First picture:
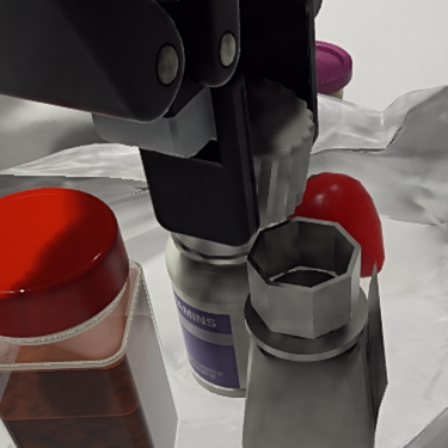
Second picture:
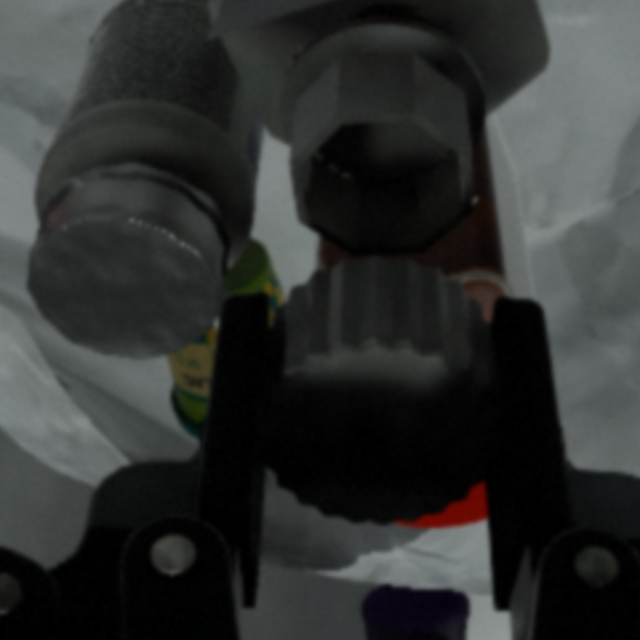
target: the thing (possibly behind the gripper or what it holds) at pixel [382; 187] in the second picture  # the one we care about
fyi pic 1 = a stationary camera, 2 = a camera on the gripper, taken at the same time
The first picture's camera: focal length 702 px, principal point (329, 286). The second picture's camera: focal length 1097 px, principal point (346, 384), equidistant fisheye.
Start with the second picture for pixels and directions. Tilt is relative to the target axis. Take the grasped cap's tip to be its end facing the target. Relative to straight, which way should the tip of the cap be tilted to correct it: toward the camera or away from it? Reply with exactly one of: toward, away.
toward

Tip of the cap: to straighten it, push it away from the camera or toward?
Toward

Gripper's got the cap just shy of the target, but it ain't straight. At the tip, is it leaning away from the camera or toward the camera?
Away

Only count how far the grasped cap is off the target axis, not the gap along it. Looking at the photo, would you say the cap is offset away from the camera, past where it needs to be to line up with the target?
Yes

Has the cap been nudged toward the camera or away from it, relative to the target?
Away from it
